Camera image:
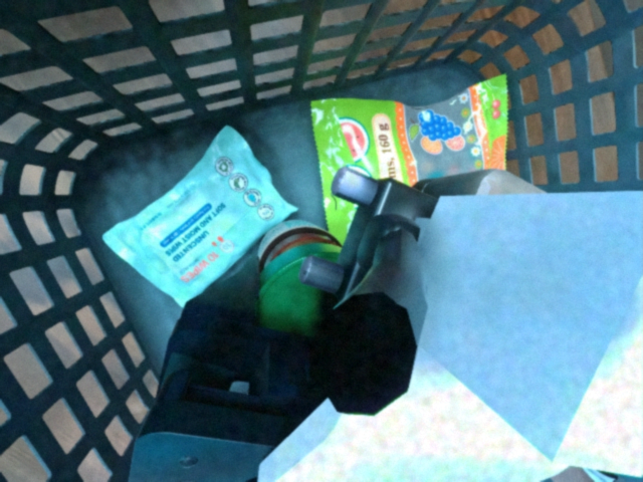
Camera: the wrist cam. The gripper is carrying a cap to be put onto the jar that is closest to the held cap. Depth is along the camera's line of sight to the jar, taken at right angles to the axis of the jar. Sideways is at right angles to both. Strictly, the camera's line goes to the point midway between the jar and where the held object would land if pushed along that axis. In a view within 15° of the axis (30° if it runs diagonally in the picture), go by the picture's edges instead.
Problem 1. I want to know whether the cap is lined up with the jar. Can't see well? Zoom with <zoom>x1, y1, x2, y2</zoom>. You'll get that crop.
<zoom>190, 140, 390, 340</zoom>
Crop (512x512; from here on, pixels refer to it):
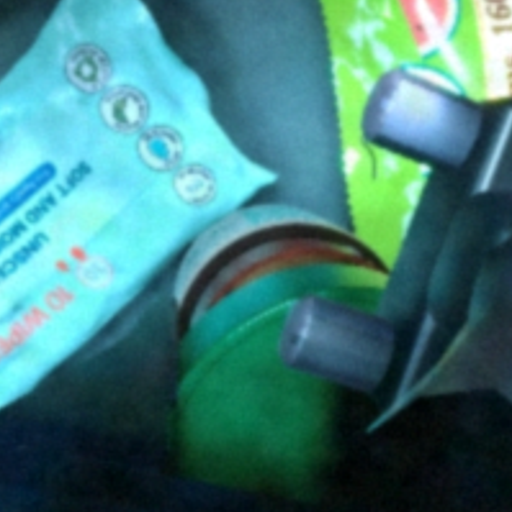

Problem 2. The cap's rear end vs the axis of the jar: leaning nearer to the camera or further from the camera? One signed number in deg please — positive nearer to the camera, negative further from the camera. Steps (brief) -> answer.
Leading end at x=322, y=429
10 mm back along its center line: x=333, y=450
If it were straight, that would be at x=333, y=451
The difference has a component of 0.4 px nearer to the camera
At about 4.87 px/mm, that's 0.4 / 4.87 = 0.1 mm
Its rear end leans asin(0.1 / 10) = 1° that way, so its leading end points further from the camera
Answer: 1

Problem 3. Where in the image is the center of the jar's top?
x=310, y=364

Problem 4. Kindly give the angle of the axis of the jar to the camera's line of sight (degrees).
21

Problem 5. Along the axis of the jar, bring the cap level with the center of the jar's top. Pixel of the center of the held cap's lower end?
x=293, y=371
